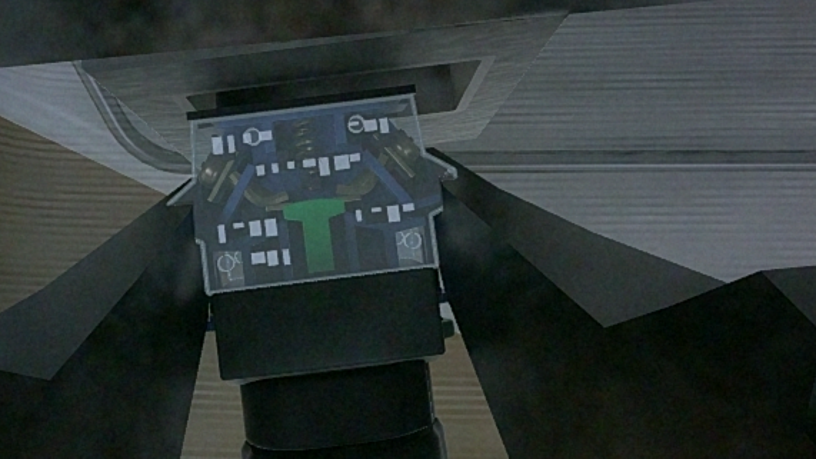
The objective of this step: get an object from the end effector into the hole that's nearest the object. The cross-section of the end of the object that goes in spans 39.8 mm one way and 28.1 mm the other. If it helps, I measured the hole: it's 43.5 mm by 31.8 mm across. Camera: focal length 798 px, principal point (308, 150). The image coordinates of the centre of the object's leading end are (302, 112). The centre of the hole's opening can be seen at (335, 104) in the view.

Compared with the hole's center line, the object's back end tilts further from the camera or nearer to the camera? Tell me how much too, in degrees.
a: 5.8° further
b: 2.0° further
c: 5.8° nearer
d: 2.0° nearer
a
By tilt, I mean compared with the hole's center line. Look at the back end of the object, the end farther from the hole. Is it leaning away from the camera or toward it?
Away
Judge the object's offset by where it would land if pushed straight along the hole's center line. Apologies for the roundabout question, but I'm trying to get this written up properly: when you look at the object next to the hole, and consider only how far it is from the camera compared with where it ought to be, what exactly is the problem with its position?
It's too close to the camera
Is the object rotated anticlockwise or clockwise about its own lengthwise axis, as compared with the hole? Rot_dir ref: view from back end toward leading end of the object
Clockwise
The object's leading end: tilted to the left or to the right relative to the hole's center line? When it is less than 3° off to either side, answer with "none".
none
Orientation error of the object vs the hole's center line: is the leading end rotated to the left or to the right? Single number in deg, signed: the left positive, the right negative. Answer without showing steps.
0.3
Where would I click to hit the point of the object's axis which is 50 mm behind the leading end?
(342, 444)
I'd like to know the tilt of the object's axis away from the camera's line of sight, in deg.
82.0°
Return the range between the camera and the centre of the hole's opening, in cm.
13.2 cm
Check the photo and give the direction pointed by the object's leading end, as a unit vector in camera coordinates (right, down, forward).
[-0.12, -0.99, 0.09]
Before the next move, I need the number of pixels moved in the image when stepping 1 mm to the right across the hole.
6.1
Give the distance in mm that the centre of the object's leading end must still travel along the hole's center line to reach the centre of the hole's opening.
3 mm
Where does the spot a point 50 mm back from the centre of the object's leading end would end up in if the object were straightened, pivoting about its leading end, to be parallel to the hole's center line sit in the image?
(341, 452)
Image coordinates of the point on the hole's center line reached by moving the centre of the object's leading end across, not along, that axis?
(337, 120)
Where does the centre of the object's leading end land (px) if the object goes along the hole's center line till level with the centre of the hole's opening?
(300, 95)
